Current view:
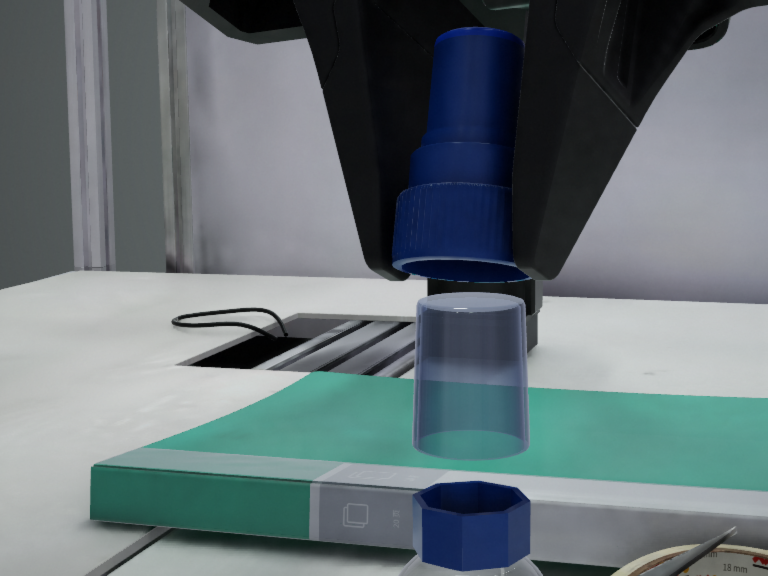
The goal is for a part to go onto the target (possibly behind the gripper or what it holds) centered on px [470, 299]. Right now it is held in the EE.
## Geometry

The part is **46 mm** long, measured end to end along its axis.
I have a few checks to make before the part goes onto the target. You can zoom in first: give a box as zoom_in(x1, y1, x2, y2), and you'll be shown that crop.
zoom_in(290, 0, 700, 410)
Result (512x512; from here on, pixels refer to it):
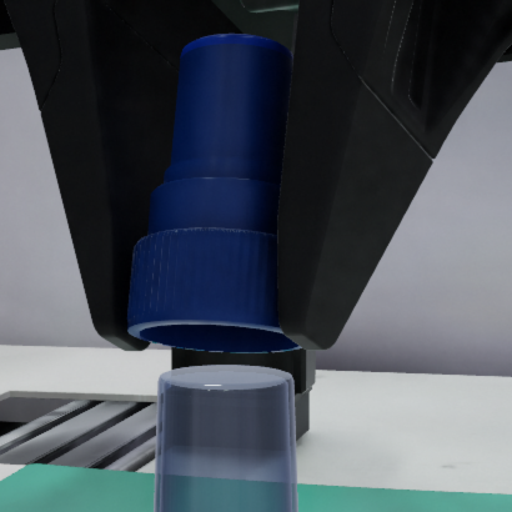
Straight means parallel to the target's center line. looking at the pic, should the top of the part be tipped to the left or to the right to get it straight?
left
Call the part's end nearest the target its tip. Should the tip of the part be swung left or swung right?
It should be swung right.
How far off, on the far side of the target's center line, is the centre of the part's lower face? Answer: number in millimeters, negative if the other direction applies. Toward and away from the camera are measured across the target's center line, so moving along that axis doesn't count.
-1.4
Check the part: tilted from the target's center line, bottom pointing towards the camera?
Yes
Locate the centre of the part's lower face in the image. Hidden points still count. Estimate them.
(219, 338)
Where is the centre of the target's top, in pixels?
(225, 373)
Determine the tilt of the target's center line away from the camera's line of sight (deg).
81 degrees
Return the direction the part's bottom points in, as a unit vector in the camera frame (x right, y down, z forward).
[-0.07, 0.99, -0.15]
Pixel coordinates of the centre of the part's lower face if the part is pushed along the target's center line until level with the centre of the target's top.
(219, 375)
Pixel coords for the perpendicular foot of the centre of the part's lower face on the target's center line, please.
(225, 337)
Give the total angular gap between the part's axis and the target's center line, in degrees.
17 degrees
